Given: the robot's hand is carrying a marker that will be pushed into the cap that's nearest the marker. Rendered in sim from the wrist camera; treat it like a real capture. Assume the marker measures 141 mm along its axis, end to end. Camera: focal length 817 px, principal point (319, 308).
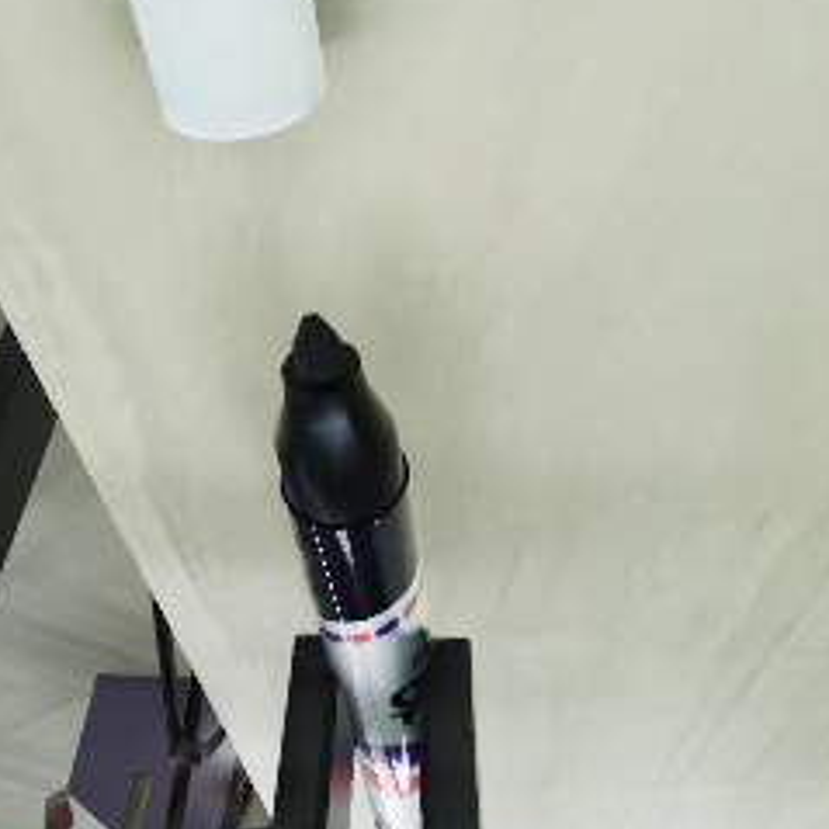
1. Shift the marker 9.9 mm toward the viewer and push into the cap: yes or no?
No. That move goes the wrong way. Swing the marker's back end 5° away from the viewer, pivoting on its leading end. Shift the marker 9.9 mm away from the viewer. Then push it straight in.
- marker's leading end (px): (310, 316)
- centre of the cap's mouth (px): (244, 94)
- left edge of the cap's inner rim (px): (165, 111)
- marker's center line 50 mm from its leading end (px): (370, 603)
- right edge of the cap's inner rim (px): (322, 78)
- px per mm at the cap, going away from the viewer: 5.6
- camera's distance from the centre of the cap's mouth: 7.4 cm
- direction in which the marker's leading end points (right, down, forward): [-0.15, -0.77, -0.62]

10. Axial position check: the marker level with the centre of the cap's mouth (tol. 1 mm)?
no
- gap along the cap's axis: 18.4 mm
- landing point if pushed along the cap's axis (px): (277, 150)
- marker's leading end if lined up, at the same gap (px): (279, 254)
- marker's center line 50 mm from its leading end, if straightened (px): (362, 576)
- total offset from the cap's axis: 10.1 mm
